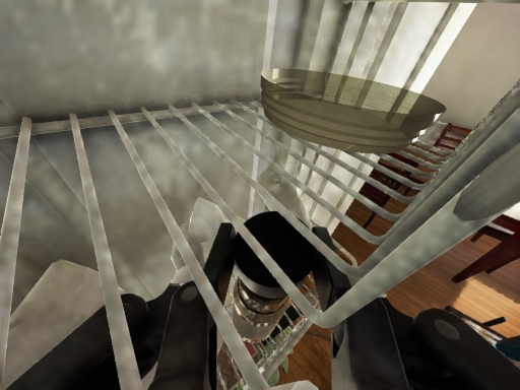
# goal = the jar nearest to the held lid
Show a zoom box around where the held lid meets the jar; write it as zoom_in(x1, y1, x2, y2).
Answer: zoom_in(210, 210, 360, 360)
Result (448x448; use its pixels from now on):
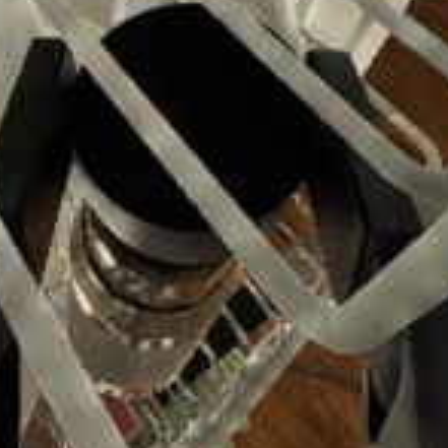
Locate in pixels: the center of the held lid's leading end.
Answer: (188,143)
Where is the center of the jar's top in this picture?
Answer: (168,193)
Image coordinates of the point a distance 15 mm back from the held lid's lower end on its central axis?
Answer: (190,107)
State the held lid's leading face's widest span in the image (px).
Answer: 223 px
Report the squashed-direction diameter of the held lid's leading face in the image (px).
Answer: 212 px
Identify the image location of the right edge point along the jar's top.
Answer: (249,221)
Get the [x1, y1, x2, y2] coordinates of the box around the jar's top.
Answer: [88, 121, 248, 283]
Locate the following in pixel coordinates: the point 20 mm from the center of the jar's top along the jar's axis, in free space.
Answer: (180,150)
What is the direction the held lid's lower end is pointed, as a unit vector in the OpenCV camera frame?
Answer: [0.02, 0.69, 0.72]
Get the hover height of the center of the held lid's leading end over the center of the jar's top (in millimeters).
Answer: 26.5 mm
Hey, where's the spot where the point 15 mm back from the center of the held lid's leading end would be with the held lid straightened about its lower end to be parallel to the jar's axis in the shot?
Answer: (200,100)
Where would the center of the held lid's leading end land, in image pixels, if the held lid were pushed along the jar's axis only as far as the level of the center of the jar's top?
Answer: (171,201)
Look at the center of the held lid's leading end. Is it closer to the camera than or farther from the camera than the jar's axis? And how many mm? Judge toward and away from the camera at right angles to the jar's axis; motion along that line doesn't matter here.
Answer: Closer, 1.7 mm
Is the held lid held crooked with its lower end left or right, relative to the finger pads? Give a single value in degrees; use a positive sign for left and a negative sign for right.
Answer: 0
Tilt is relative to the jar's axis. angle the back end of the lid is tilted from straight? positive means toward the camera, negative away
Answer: +7°
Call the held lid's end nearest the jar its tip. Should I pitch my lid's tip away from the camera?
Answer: No.
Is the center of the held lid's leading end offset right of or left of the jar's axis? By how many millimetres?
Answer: Right, 1.1 mm
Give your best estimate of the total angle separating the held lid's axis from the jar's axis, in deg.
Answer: 9°
